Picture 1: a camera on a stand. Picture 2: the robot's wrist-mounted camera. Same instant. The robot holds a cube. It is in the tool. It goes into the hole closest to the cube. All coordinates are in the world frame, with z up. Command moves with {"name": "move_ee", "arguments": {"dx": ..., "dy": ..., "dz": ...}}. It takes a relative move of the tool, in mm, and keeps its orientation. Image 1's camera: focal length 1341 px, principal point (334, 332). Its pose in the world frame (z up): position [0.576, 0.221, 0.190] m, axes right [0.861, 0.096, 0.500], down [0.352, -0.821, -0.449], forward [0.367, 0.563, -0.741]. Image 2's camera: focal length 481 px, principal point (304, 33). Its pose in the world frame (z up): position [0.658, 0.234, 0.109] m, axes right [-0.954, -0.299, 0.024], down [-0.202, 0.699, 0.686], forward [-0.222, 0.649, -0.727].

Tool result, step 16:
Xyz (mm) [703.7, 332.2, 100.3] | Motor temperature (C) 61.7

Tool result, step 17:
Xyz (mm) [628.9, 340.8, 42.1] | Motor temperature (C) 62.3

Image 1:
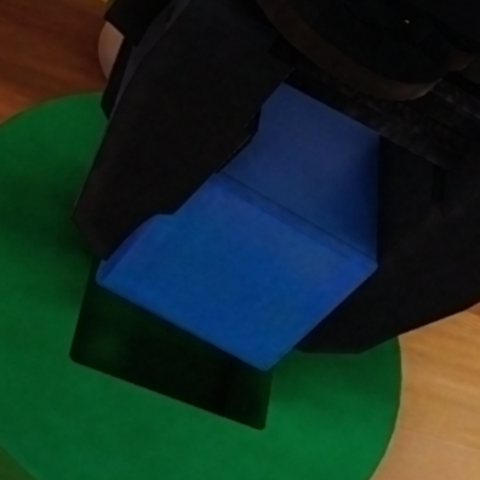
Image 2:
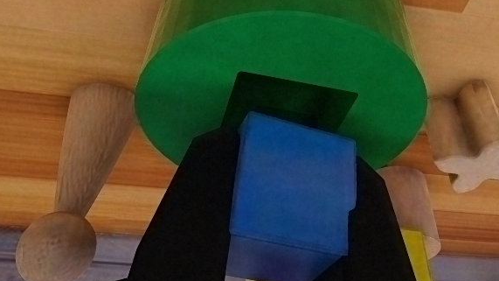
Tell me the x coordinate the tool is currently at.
628.9

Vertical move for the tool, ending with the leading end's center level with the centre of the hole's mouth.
{"name": "move_ee", "arguments": {"dx": 0.0, "dy": 0.0, "dz": -6.0}}

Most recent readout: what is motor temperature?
62.3 C

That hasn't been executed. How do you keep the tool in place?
{"name": "move_ee", "arguments": {"dx": 0.0, "dy": 0.0, "dz": 0.0}}

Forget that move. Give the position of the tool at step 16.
[703.7, 332.2, 100.3]
